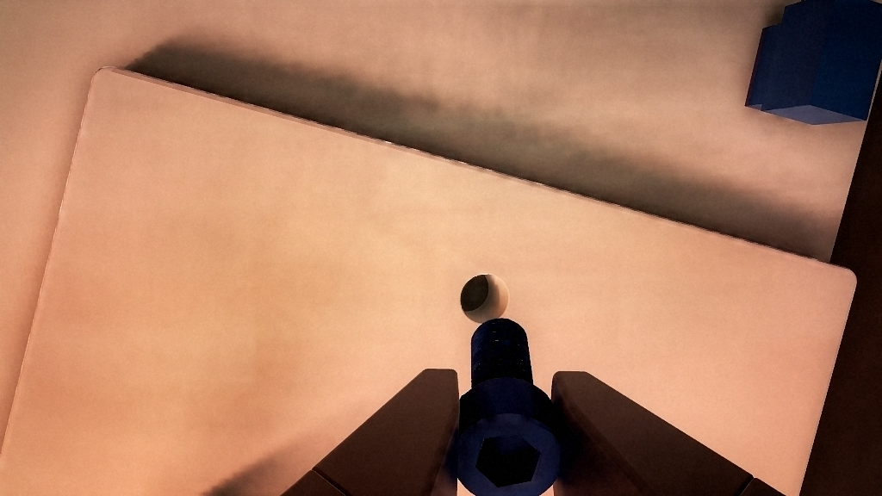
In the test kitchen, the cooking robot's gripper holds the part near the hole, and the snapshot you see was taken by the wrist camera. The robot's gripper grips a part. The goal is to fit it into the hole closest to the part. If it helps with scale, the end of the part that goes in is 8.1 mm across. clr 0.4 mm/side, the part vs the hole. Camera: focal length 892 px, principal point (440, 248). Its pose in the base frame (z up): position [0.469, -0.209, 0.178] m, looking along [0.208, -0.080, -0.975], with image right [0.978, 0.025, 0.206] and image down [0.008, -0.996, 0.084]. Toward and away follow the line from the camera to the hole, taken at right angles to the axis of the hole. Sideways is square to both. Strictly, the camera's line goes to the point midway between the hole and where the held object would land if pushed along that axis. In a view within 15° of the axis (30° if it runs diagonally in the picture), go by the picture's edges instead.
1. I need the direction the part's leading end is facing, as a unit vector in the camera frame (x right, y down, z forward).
[0.03, -0.38, 0.92]

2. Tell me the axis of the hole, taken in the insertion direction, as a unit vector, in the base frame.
[0.00, 0.00, -1.00]

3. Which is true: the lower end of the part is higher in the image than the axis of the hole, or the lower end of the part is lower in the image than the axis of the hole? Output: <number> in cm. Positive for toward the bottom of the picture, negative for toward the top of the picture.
0.46

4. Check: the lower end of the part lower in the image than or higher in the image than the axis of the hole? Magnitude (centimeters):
lower, 0.46 cm

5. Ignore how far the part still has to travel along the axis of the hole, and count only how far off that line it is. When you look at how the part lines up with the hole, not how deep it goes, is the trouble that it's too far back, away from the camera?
No

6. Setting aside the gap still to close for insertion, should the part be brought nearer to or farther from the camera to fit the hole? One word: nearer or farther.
farther

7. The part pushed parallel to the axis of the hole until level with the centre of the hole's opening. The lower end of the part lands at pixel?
(445, 304)

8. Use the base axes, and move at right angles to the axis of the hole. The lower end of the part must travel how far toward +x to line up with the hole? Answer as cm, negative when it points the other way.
0.74

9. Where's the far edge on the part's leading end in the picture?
(522, 355)

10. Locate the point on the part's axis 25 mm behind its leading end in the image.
(506, 443)

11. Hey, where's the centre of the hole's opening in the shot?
(484, 298)

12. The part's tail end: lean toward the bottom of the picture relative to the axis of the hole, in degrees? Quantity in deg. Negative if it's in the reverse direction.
22

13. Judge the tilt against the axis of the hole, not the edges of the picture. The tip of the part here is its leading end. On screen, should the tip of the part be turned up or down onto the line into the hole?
down

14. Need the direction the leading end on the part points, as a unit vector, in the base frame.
[0.21, 0.30, -0.93]

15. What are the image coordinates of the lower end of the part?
(499, 341)

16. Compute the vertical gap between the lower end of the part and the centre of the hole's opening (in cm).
3.66 cm

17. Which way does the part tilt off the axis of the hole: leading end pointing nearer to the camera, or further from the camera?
further

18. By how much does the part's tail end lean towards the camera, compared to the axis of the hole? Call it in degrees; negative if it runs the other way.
2

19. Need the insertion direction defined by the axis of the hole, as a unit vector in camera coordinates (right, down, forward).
[-0.21, -0.08, 0.97]

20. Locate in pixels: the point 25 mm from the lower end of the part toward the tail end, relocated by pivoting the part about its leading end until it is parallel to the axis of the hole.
(557, 381)

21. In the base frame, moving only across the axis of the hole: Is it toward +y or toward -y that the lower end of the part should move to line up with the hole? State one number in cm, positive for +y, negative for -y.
0.10

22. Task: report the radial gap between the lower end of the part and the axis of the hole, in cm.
0.75 cm
